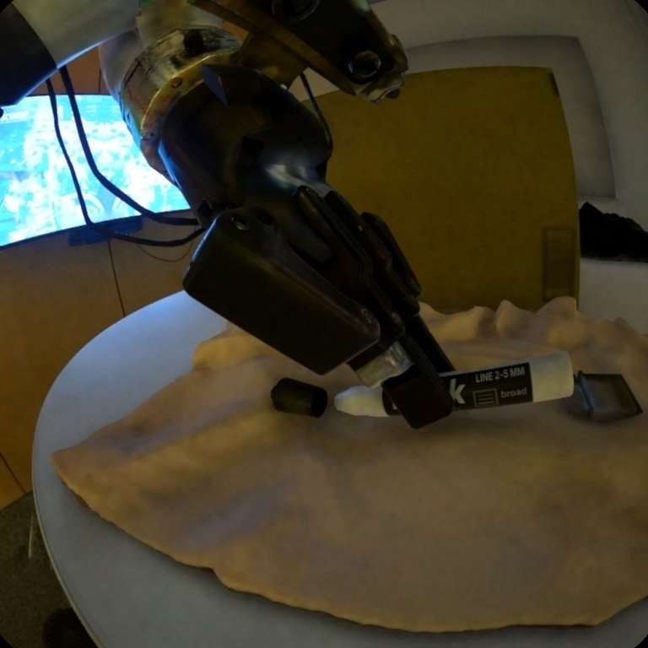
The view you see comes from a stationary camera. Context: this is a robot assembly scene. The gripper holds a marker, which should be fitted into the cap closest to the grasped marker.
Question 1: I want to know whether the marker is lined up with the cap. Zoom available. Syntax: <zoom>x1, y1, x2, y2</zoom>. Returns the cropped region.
<zoom>250, 330, 390, 470</zoom>
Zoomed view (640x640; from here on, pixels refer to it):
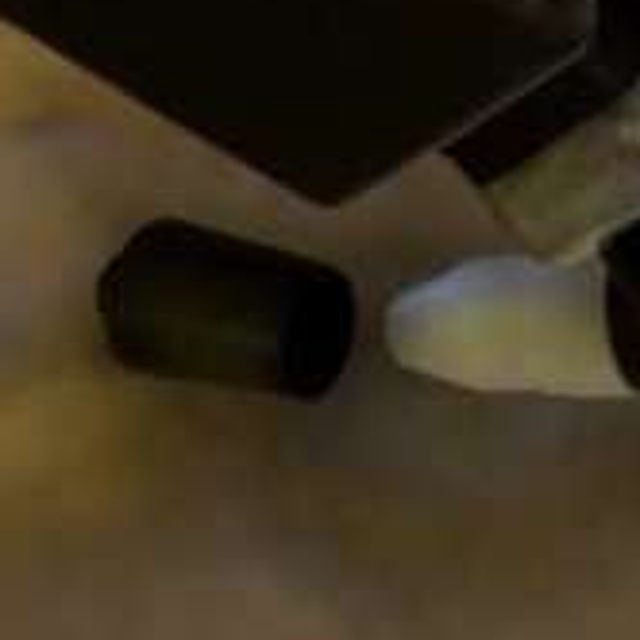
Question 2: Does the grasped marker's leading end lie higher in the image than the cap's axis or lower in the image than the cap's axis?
higher
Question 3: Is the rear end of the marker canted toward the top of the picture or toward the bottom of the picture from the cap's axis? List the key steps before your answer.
Leading end at (406, 329)
20 mm back along its center line: (566, 318)
If it were straight, that would be at (571, 361)
The difference has a component of 40.8 px toward the top of the picture
At about 9.49 px/mm, that's 40.8 / 9.49 = 4.3 mm
Its rear end leans asin(4.3 / 20) = 12° that way, so its leading end points toward the bottom of the picture
Final answer: up
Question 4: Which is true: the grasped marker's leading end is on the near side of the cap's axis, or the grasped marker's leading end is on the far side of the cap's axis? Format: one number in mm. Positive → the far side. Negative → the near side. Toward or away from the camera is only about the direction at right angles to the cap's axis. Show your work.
Leading end at (406, 329), cap at (319, 334)
Gap along the axis ≈ 6.6 mm
Pushed straight in, it lands at (355, 319)
Its miss has a component of 31.6 px to the far side
Scale that way ≈ 4.42 px/mm
Offset = 31.6 / 4.42 = 7.1 mm
Final answer: 7.1
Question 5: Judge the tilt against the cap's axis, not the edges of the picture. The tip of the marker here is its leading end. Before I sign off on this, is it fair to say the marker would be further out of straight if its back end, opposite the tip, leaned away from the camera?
No
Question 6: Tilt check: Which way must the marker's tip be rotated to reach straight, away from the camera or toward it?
The tip must be rotated 8° toward the camera.
